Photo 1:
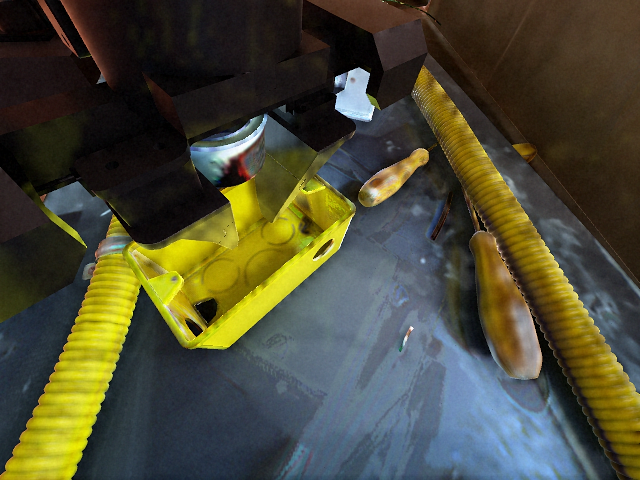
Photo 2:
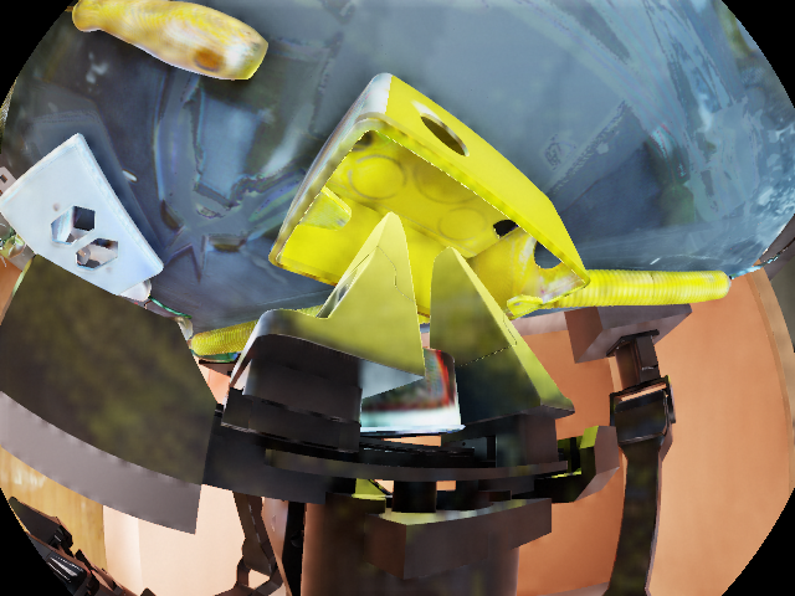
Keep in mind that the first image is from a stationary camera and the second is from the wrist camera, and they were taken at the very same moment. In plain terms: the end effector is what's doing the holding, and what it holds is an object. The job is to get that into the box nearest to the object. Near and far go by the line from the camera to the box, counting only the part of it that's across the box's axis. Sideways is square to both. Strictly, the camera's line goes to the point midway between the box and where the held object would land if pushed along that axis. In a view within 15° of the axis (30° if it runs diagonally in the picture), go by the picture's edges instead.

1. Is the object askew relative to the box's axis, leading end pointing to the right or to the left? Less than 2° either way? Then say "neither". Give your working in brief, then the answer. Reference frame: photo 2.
Leading end at (396, 367)
20 mm back along its center line: (399, 427)
If it were straight, that would be at (395, 427)
The difference has a component of 3.6 px to the right
At about 3.2 px/mm, that's 3.6 / 3.2 = 1.1 mm
Its rear end leans asin(1.1 / 20) = 3° that way, so its leading end points to the left
=> Left
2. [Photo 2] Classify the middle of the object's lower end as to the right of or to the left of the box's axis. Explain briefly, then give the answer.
Leading end at (396, 367), box at (448, 271)
Gap along the axis ≈ 31.8 mm
Pushed straight in, it lands at (397, 284)
Its miss has a component of 51.5 px to the left
Scale that way ≈ 2.76 px/mm
Offset = 51.5 / 2.76 = 18.7 mm
=> Left
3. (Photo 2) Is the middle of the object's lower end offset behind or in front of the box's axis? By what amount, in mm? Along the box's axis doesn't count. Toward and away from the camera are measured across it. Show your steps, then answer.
Photo 2: leading end at (396, 367), box at (448, 271)
Photo 1: leading end at (225, 155), box at (247, 226)
Let g be the gap along the axis, d the offset away from photo 2's camera, and s the offset to the right in photo 2
s ≈ -18.6 mm
In photo 2 it looks 29.9 mm out along the axis: 0.83 g + 0.55 d + 0.06 s = 29.9
In photo 1 it looks 2.3 mm across the axis (right is positive): -0.87 d - 0.5 s = 2.3
Solving: g = 32.0 mm, d = 8.0 mm
=> Behind, 8.0 mm
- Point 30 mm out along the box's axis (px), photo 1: (232, 189)
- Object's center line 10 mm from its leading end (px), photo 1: (218, 138)
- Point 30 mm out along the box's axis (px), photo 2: (454, 353)
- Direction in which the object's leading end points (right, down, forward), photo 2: [-0.05, -0.87, 0.49]
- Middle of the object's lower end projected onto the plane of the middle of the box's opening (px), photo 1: (241, 198)
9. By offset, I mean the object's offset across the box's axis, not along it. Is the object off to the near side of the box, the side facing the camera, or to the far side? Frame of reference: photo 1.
far
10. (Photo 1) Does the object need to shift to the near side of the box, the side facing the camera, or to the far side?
near
